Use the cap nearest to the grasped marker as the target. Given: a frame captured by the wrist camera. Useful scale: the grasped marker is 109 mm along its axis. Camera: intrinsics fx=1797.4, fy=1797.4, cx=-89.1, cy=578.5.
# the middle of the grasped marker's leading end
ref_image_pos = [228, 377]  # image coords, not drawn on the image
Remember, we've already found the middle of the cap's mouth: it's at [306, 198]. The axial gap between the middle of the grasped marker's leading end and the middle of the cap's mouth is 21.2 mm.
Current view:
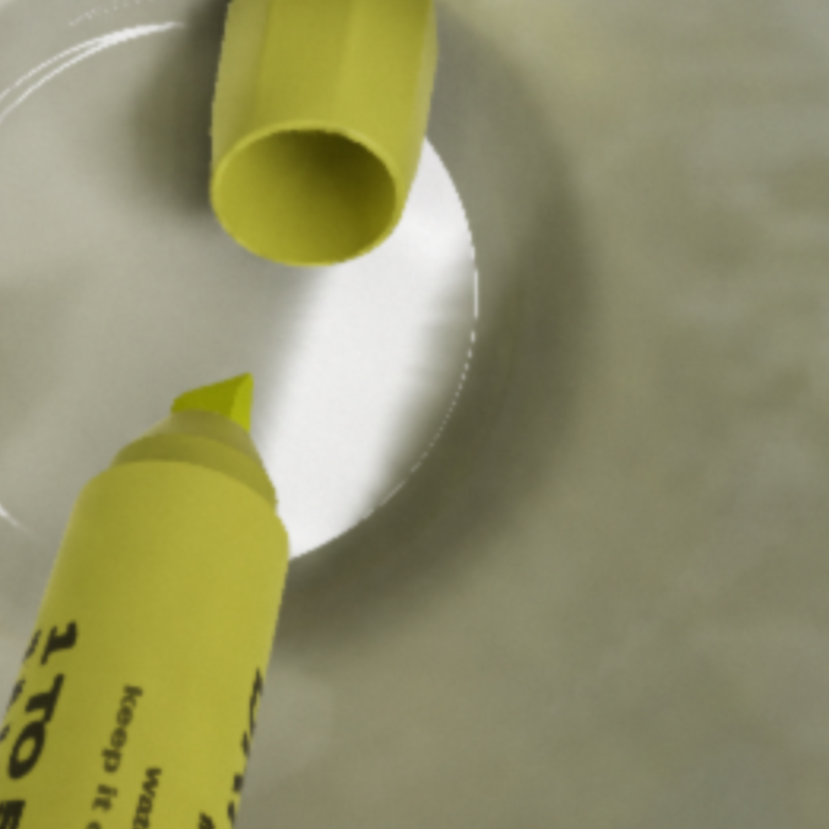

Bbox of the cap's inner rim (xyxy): [218, 128, 396, 262]
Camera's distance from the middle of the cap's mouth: 15.7 cm
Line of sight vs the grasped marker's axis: 47 degrees
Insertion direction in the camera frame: [0.23, -0.80, 0.56]
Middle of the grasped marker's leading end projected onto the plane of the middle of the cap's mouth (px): [261, 192]
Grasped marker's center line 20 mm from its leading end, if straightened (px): [191, 583]

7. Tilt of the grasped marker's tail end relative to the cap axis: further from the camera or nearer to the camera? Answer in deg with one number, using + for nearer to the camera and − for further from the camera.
1

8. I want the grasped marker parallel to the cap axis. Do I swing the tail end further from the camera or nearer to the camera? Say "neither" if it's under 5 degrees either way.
neither

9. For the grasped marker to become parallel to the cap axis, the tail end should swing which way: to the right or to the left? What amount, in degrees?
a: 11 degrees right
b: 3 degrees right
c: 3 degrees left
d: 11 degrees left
b

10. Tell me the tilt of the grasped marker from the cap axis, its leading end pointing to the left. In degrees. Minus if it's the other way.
-3
